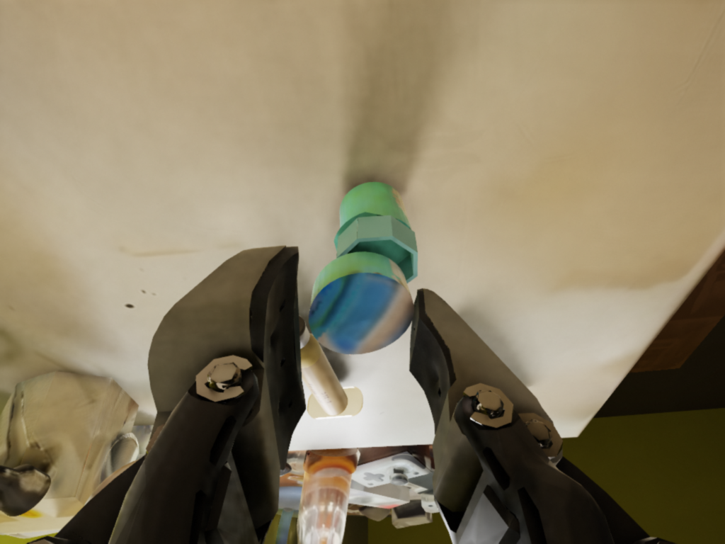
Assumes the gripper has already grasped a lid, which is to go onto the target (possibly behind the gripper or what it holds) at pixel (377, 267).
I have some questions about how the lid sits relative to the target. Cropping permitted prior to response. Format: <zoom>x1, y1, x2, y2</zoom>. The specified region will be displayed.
<zoom>260, 170, 460, 370</zoom>
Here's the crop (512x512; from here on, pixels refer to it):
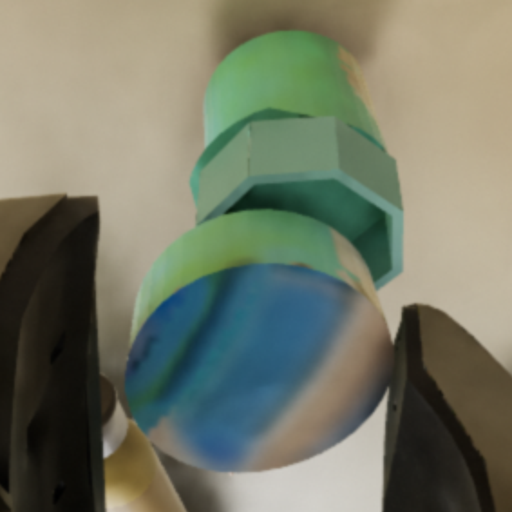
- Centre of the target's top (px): (301,251)
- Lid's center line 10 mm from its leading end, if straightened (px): (252,379)
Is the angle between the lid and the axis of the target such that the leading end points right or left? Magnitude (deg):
1 degree left
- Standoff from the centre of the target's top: 6 mm
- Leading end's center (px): (253,316)
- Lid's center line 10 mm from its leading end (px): (253,363)
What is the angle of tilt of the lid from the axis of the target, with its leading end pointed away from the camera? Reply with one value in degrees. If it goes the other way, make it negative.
16
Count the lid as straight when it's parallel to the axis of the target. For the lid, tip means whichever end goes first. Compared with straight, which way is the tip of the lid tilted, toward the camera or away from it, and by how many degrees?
Away from the camera, 16°
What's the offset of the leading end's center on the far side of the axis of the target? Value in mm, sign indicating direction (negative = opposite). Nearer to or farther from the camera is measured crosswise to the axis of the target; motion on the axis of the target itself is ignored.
6
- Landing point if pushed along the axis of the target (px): (253,281)
